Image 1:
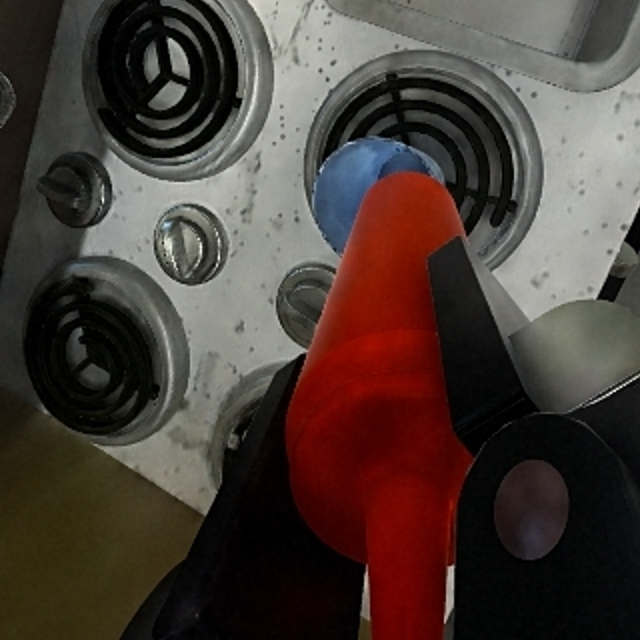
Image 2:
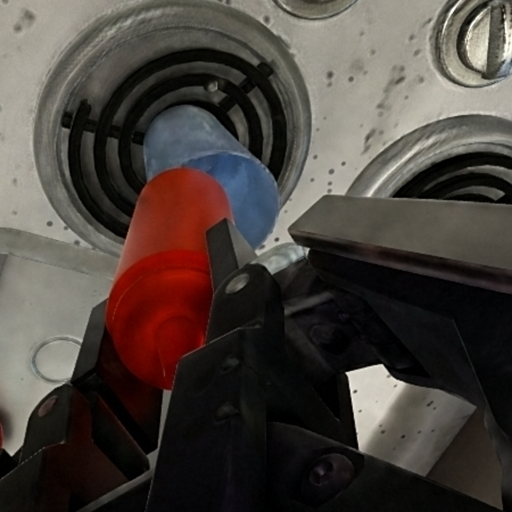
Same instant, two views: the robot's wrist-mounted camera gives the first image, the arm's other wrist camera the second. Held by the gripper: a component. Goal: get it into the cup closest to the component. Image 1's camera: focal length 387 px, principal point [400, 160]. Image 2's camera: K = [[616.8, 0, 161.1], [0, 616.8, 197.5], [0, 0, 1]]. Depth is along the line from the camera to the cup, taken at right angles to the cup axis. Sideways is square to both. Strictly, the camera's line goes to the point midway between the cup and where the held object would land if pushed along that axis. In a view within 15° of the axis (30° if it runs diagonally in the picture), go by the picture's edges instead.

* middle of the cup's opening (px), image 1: [374, 203]
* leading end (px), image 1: [407, 217]
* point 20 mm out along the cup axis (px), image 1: [356, 214]
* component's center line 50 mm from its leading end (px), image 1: [407, 304]
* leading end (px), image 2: [183, 212]
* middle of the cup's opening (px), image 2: [216, 212]
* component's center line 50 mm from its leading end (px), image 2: [181, 267]
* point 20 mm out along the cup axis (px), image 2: [230, 239]
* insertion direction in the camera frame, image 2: [-0.15, -0.43, 0.89]
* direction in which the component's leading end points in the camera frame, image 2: [0.04, -0.28, 0.96]
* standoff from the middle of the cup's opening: 5.5 mm
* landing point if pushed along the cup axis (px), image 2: [180, 205]
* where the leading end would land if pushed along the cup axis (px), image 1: [410, 213]
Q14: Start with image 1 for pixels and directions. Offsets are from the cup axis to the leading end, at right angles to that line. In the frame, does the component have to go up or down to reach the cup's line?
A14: It has to go up in the frame.
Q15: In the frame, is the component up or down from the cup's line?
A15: It's down from the line in the frame.
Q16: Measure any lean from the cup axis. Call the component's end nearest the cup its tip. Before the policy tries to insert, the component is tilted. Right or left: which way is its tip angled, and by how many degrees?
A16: Left, 11 degrees
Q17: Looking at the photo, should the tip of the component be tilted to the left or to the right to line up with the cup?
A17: To the right.
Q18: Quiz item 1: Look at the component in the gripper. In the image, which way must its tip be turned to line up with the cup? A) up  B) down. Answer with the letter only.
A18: B
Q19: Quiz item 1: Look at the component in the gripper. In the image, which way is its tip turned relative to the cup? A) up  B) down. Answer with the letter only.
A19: A
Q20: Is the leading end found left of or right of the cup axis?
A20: right
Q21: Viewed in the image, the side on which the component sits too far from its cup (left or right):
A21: Right
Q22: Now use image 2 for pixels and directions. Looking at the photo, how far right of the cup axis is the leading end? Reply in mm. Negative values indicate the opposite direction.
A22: -11.0
